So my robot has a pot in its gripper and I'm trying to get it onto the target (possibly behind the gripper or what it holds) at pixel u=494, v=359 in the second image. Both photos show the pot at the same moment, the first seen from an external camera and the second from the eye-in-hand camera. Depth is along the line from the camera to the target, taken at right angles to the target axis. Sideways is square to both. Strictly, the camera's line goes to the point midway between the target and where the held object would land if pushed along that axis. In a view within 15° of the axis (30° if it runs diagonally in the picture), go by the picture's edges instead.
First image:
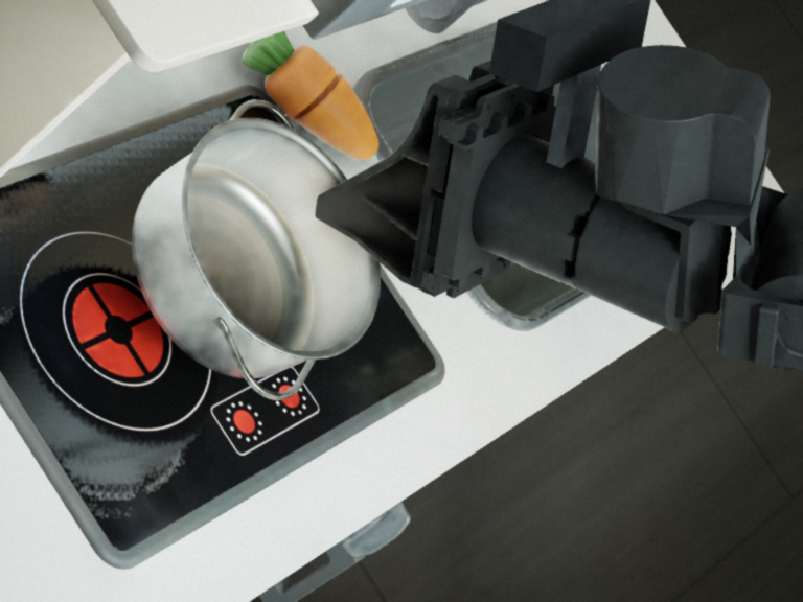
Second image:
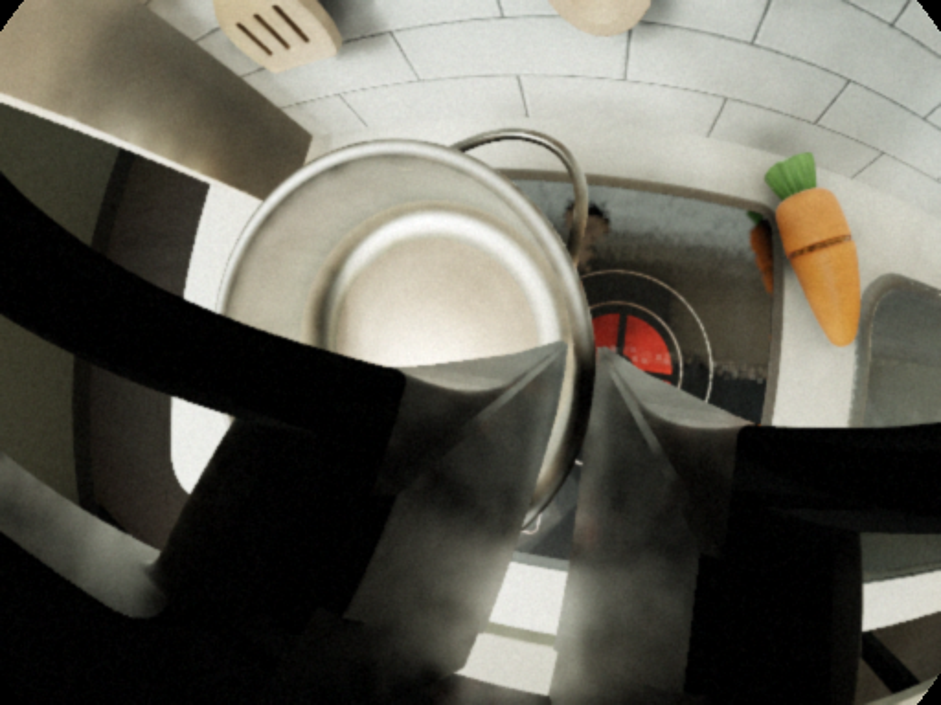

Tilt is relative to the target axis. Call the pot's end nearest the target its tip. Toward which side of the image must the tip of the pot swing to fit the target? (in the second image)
Left

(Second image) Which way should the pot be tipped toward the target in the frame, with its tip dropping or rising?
dropping

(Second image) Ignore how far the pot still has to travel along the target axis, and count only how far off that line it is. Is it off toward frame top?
Yes

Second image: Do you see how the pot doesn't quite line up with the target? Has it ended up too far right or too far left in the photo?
It's ended up too far left.
